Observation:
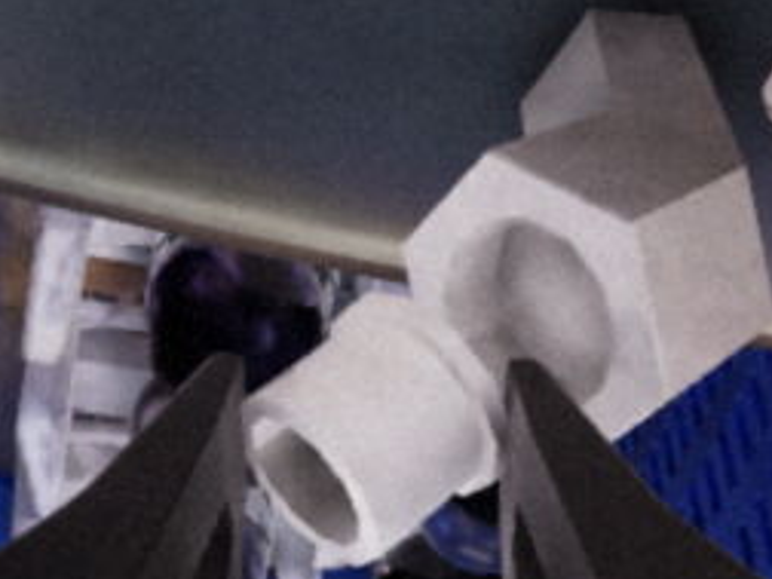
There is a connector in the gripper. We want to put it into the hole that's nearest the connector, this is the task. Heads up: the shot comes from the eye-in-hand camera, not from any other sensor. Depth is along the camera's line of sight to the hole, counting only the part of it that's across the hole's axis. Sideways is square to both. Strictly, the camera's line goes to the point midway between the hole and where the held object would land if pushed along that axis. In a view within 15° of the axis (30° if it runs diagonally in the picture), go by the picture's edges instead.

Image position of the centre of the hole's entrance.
(524, 319)

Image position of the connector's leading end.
(425, 389)

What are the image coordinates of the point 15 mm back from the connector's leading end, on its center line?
(320, 470)

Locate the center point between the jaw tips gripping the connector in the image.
(374, 402)

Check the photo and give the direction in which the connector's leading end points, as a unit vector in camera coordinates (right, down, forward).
[0.70, -0.38, 0.61]

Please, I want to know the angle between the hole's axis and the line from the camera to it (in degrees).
43 degrees

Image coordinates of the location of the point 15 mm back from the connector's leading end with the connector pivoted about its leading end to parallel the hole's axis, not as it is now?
(320, 441)

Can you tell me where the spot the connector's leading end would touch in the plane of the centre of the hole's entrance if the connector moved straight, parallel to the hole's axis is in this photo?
(531, 334)

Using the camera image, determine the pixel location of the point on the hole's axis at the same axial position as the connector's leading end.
(417, 372)

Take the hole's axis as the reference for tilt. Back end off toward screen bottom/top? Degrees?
Toward screen bottom, 10°

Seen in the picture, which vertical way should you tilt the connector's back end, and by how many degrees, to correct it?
Up, 10°

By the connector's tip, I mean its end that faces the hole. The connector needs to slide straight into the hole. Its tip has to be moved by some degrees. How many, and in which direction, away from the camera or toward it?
11 degrees, away from the camera.

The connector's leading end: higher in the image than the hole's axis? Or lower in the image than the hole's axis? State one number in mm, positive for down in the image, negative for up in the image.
+2

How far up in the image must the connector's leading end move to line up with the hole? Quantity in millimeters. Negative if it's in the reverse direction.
+2

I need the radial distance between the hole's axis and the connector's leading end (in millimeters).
2 mm
